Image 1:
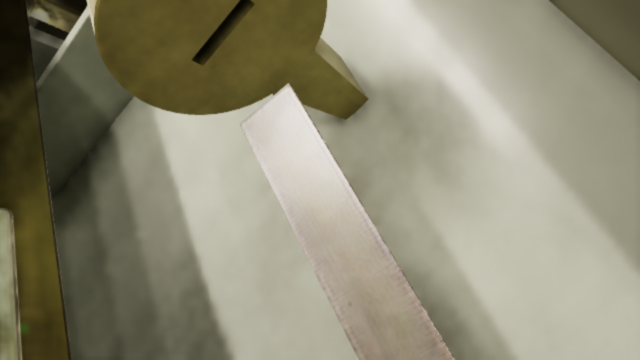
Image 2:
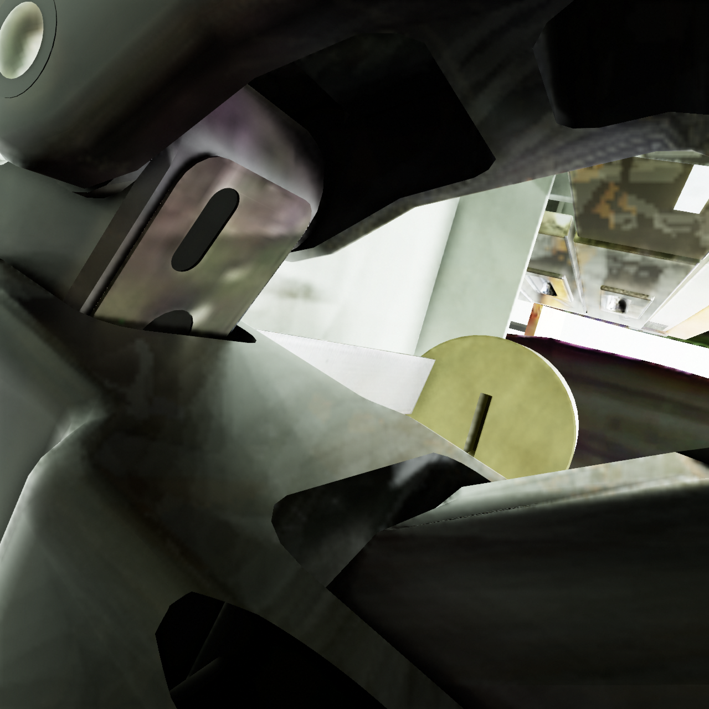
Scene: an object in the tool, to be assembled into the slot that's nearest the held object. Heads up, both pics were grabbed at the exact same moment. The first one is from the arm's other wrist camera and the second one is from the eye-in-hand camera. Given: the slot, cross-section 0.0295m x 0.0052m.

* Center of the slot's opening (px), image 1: (222, 32)
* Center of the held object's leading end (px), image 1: (264, 104)
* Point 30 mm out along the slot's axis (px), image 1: (250, 91)
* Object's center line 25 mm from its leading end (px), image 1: (292, 155)
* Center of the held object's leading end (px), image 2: (422, 386)
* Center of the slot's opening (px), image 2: (476, 426)
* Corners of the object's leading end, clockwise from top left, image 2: (433, 358), (435, 359), (411, 414), (409, 412)
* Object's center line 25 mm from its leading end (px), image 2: (397, 385)
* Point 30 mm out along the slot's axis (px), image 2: (460, 434)
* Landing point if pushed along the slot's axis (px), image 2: (431, 385)
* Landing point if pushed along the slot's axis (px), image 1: (252, 79)
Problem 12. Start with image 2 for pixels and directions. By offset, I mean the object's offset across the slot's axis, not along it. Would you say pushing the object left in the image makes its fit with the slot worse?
Yes
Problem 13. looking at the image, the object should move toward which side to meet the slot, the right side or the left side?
the right side
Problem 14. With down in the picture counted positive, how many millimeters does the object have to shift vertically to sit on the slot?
17.5 mm
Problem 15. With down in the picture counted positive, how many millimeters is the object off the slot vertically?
-17.5 mm
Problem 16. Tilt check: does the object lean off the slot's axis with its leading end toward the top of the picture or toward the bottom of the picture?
Down
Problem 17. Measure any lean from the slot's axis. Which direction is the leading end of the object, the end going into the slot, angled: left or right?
right
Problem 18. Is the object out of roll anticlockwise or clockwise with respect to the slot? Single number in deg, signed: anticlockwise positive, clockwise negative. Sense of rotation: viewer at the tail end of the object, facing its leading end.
-8
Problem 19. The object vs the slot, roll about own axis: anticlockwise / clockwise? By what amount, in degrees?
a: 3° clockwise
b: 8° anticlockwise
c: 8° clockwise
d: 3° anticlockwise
c
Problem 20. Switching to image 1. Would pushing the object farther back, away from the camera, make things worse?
Yes
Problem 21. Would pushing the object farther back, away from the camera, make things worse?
Yes
